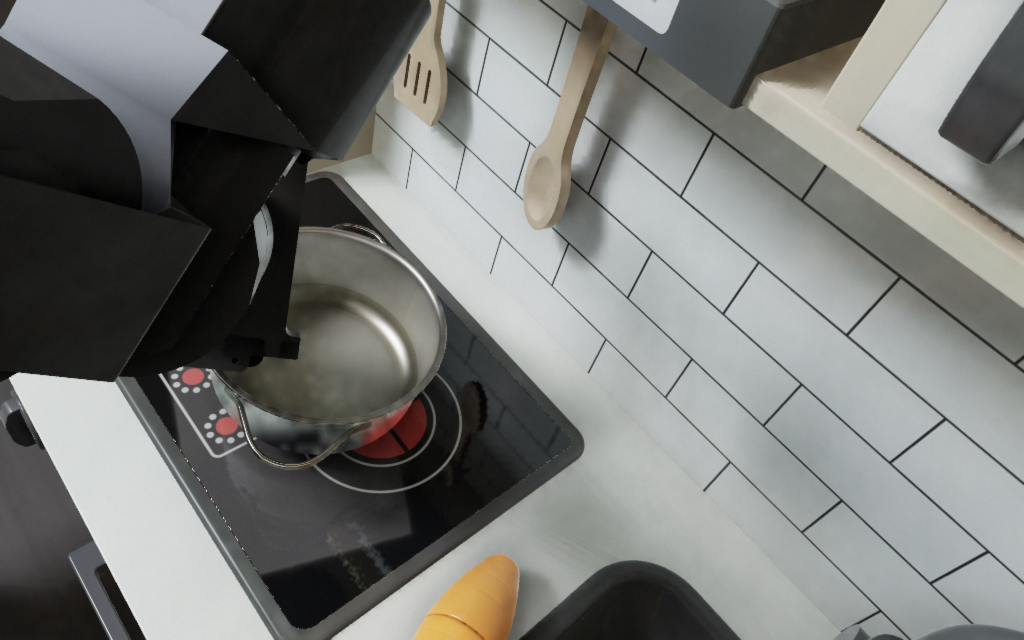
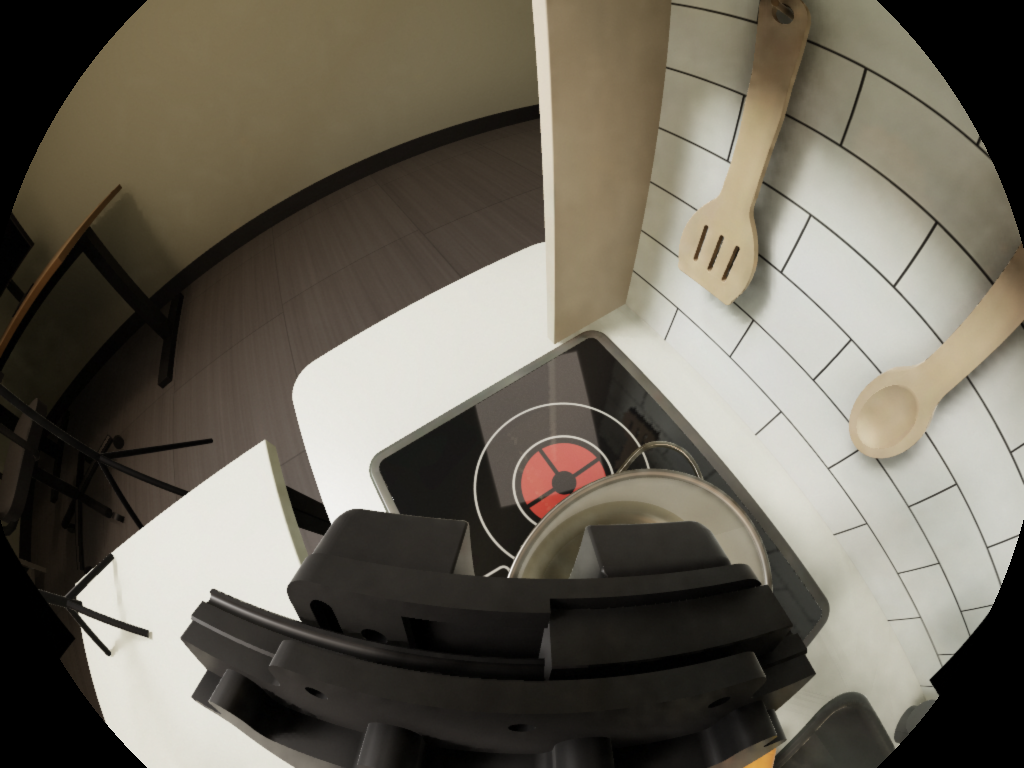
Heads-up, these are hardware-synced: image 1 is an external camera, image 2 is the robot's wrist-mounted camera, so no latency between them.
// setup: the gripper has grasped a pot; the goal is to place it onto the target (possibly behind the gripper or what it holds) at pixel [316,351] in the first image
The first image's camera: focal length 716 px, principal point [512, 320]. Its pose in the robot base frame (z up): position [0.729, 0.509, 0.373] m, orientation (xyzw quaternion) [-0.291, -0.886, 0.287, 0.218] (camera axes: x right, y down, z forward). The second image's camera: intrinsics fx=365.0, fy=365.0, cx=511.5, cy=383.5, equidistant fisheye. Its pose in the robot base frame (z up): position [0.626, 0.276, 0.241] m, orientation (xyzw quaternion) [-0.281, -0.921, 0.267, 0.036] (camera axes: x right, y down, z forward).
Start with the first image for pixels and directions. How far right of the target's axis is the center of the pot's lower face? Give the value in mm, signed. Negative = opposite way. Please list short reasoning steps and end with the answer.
Leading end at [317, 372], target at [316, 351]
Gap along the axis ≈ 9.8 mm
Pushed straight on, it lands at [316, 382]
Its miss has a component of 1.1 px right
Scale that way ≈ 1.82 px/mm
Offset = 1.1 / 1.82 = 0.6 mm
Answer: +0.6
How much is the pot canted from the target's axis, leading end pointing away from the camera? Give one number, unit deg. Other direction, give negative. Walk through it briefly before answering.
If it were straight, the pot would be seen about 35° from end-on
It's seen about 33° from end-on
Its rear end leans 35 - 33 = 2° closer to the camera, so its leading end points farther from the camera
Answer: +2
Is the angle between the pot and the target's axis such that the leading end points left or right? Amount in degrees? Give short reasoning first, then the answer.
Leading end at [317, 372]
50 mm back along its center line: [327, 318]
If it were straight, that would be at [318, 313]
The difference has a component of 8.8 px right
At about 2.08 px/mm, that's 8.8 / 2.08 = 4.2 mm
Its rear end leans asin(4.2 / 50) = 5° that way, so its leading end points left
Answer: 5° left
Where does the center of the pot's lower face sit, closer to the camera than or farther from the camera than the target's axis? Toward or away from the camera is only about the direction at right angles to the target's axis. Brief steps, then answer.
Leading end at [317, 372], target at [316, 351]
Gap along the axis ≈ 9.8 mm
Pushed straight on, it lands at [316, 382]
Its miss has a component of 31.0 px closer to the camera
Scale that way ≈ 1.43 px/mm
Offset = 31.0 / 1.43 = 21.7 mm
Answer: Closer
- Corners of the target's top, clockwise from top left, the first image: [59, 260], [327, 175], [575, 442], [298, 639]
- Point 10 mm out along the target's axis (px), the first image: [316, 340]
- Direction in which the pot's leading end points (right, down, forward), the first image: [-0.31, 0.59, 0.75]
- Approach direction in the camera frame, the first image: [-0.22, 0.64, 0.74]
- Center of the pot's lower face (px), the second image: [618, 601]
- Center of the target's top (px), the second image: [612, 563]
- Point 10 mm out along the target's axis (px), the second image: [615, 562]
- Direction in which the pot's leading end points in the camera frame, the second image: [0.00, 0.47, 0.88]
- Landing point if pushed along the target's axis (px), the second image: [615, 600]
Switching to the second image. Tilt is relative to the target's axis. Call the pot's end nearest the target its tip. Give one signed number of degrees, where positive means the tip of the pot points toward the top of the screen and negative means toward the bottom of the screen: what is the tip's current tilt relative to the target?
3
